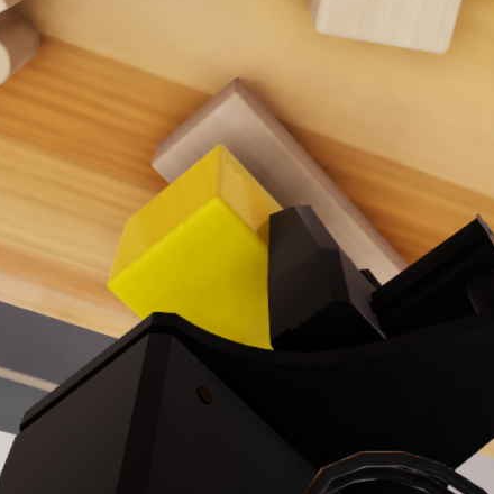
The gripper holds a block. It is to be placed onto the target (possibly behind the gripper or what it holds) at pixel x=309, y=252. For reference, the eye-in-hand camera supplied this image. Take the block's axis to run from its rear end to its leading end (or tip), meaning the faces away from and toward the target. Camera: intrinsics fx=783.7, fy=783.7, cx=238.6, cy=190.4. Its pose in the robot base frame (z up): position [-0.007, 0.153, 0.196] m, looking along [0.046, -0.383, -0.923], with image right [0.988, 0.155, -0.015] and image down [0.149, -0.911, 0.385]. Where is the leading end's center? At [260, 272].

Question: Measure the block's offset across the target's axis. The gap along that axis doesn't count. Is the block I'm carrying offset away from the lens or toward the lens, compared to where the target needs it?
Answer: It's offset toward the lens.
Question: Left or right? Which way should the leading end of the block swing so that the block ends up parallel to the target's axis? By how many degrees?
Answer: 1° right
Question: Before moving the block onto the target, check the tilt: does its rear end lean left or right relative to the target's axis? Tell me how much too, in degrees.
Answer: 1° right
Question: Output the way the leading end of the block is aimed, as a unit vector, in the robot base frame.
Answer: [-0.01, 0.01, -1.00]
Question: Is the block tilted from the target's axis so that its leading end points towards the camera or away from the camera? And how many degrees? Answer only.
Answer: 1° towards
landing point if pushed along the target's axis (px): [260, 242]
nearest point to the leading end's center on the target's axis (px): [314, 283]
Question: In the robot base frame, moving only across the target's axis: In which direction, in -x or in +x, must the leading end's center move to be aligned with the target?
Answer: +x
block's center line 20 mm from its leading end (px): [262, 317]
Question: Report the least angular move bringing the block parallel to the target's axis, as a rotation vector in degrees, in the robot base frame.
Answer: [0, -1, 0]
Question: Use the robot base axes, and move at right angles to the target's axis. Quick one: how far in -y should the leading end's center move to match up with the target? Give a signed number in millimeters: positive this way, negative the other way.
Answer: +0.8
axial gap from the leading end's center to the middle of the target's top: 15.7 mm
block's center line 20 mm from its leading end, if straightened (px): [261, 317]
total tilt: 1°
